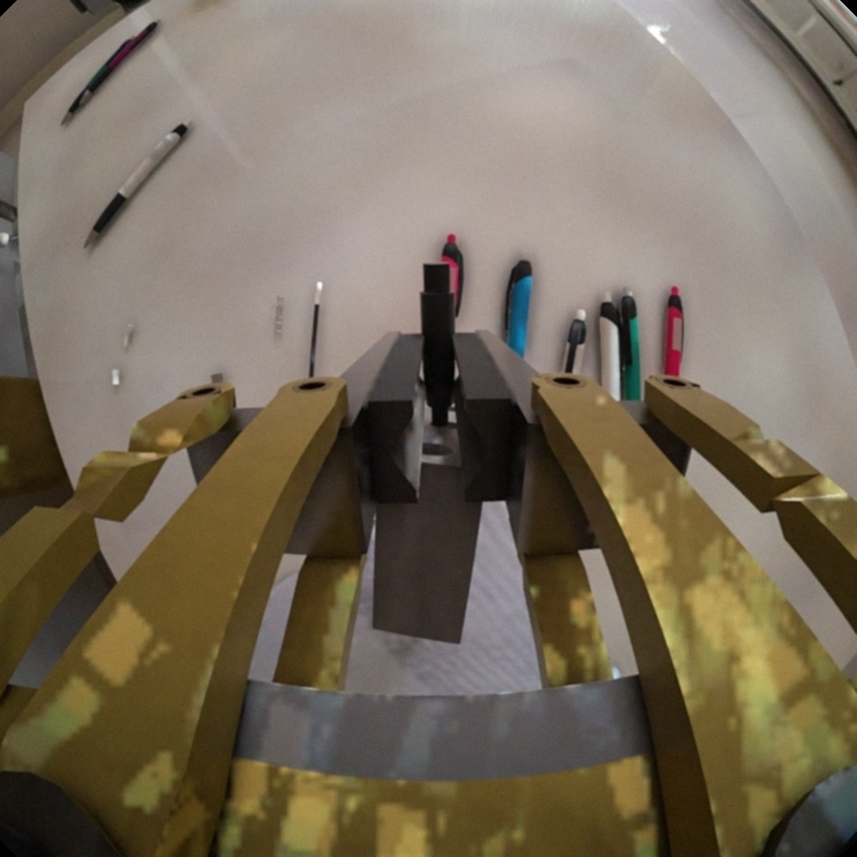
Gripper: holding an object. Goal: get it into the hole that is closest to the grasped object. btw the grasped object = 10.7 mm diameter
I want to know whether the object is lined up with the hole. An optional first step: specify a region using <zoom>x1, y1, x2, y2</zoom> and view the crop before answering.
<zoom>340, 280, 510, 450</zoom>
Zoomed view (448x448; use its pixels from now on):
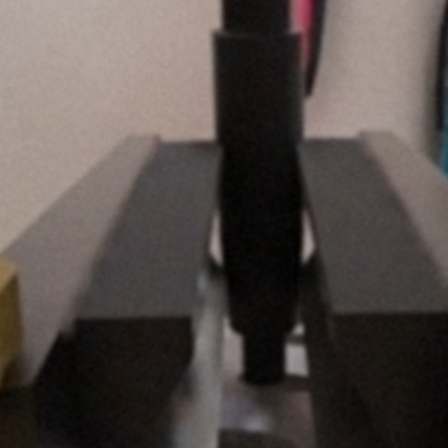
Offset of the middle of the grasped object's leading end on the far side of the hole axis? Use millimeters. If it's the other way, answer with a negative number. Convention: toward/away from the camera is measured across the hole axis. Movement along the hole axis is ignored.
-1.9
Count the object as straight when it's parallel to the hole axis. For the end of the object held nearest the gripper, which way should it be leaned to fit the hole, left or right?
right
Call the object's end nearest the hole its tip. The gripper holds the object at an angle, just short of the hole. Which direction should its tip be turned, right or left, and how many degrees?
Left, 5.6 degrees
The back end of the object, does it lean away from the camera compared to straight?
No
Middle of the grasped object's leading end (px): (264, 377)
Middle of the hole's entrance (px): (281, 381)
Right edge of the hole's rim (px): (327, 385)
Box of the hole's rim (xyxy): [235, 370, 327, 392]
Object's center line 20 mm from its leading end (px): (261, 231)
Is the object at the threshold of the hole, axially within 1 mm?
Yes
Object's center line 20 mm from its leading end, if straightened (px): (278, 224)
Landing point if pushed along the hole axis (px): (264, 383)
